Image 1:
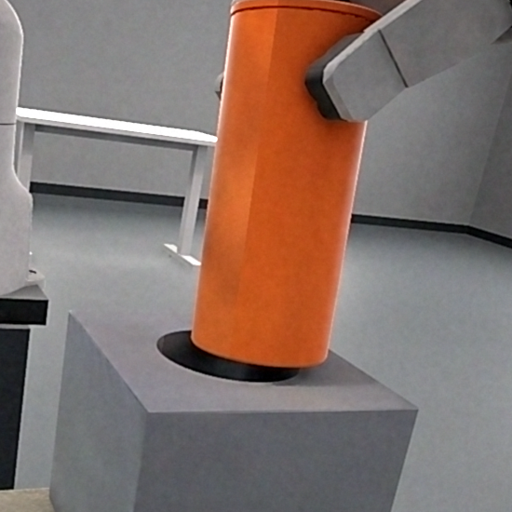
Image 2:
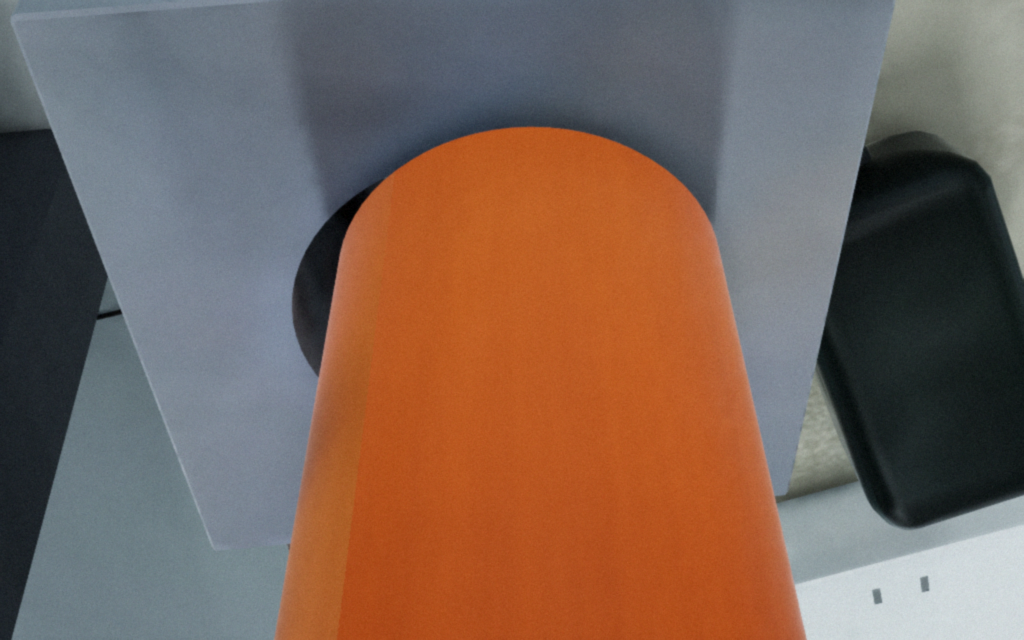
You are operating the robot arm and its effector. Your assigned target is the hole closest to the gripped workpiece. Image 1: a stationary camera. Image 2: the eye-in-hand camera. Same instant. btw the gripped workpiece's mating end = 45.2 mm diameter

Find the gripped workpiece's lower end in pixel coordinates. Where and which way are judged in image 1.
(257, 347)
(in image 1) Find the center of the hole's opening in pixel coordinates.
(228, 354)
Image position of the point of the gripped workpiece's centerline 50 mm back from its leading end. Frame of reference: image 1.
(280, 197)
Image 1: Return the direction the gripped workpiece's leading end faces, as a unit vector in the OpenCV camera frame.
[-0.11, 0.97, 0.23]
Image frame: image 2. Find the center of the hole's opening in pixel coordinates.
(488, 311)
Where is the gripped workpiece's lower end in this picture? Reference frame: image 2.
(529, 283)
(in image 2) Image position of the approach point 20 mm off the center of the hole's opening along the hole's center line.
(503, 428)
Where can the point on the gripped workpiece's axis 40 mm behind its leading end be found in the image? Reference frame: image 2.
(536, 567)
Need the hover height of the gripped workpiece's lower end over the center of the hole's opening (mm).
5 mm
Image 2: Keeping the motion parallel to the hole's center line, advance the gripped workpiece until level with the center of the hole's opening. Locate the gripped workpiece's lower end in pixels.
(525, 259)
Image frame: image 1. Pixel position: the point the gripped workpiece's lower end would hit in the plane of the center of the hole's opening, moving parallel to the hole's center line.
(255, 360)
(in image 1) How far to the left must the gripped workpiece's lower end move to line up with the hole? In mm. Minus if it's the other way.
9
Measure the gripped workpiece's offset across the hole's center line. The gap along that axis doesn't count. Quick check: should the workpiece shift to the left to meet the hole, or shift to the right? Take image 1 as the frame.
It should shift to the left.
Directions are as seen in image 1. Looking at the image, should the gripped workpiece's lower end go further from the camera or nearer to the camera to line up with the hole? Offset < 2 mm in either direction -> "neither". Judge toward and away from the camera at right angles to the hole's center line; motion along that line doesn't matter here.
neither
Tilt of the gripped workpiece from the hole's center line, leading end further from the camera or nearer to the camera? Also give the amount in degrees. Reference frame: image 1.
Nearer, 4 degrees
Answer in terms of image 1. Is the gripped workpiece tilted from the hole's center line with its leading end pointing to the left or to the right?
Right
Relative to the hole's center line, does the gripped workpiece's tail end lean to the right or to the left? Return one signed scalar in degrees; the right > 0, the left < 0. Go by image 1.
-3
